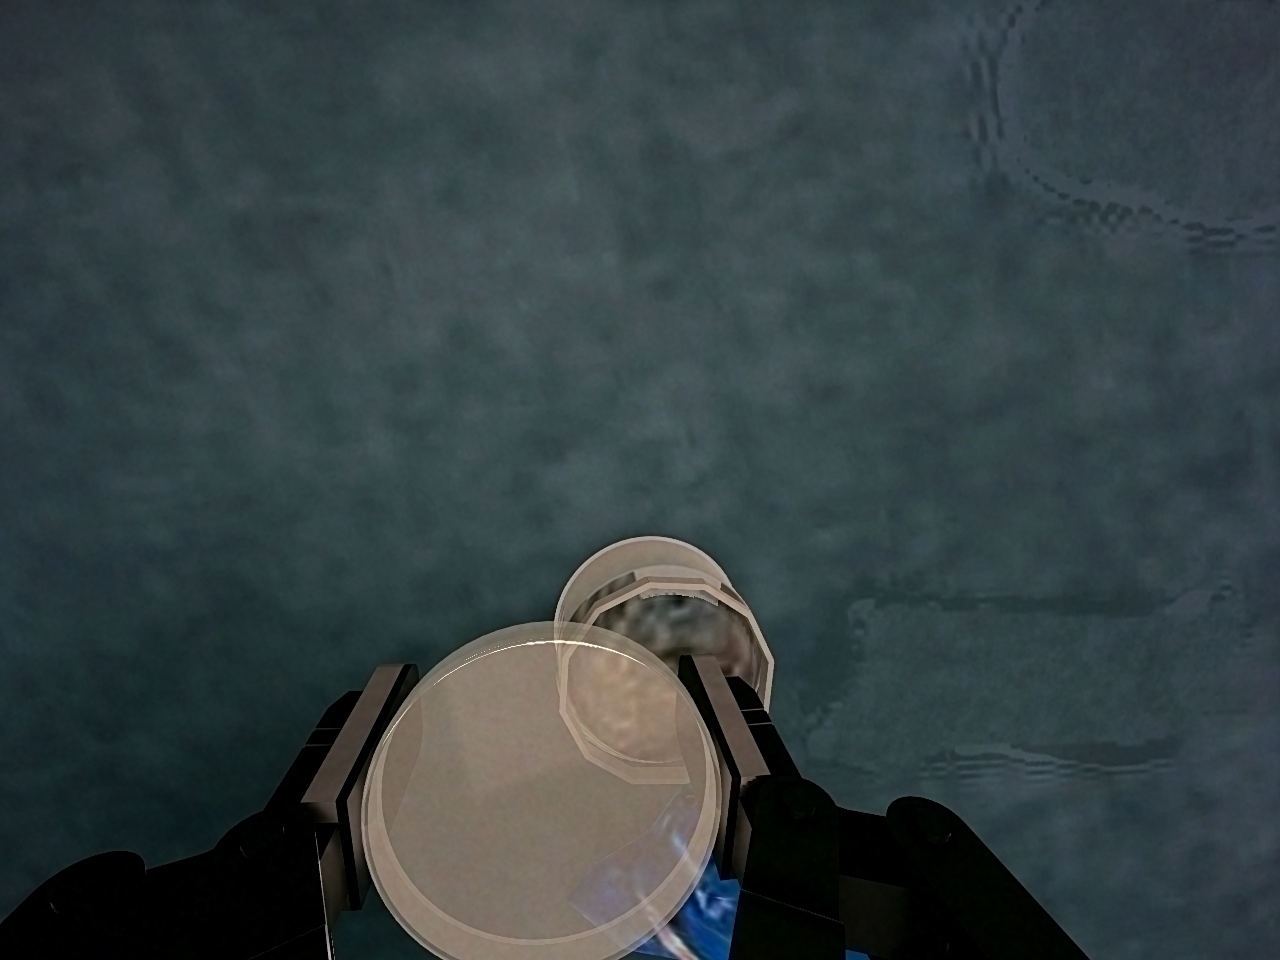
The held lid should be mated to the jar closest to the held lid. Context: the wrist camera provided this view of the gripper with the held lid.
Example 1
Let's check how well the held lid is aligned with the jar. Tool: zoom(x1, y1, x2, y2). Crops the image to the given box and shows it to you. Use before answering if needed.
zoom(200, 210, 930, 940)
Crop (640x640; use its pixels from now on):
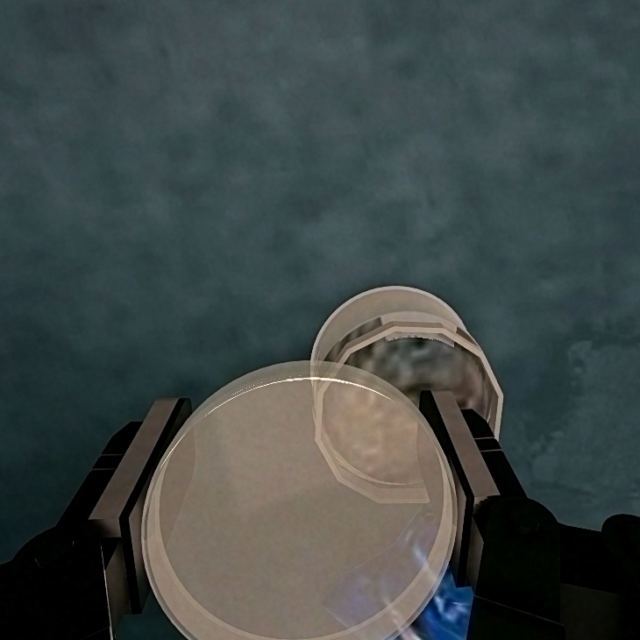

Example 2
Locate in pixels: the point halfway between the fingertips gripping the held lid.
(308, 429)

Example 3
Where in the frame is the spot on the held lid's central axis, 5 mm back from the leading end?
(305, 518)

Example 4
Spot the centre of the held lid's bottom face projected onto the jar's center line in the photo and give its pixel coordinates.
(437, 496)

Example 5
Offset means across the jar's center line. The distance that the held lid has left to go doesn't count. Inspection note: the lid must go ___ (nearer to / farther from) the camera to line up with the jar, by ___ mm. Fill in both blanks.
Farther from, 4 mm

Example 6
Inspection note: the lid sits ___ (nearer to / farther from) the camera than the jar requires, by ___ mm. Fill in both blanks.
Nearer to, 4 mm

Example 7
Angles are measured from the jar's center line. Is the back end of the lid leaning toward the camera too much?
Yes

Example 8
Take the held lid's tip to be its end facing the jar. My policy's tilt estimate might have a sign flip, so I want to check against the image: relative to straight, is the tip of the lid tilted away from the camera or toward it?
The tip is tilted away from the camera.

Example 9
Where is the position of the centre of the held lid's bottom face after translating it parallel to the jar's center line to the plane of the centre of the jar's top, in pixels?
(309, 421)

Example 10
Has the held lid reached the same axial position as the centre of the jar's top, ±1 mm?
no

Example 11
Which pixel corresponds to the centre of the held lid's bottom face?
(306, 504)

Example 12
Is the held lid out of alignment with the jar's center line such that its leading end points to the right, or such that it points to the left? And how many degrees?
left, 1°

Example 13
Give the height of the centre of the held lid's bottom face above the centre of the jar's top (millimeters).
33 mm

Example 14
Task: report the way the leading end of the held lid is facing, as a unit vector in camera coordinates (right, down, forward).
[-0.12, -0.05, 0.99]

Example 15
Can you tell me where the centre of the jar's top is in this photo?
(410, 417)
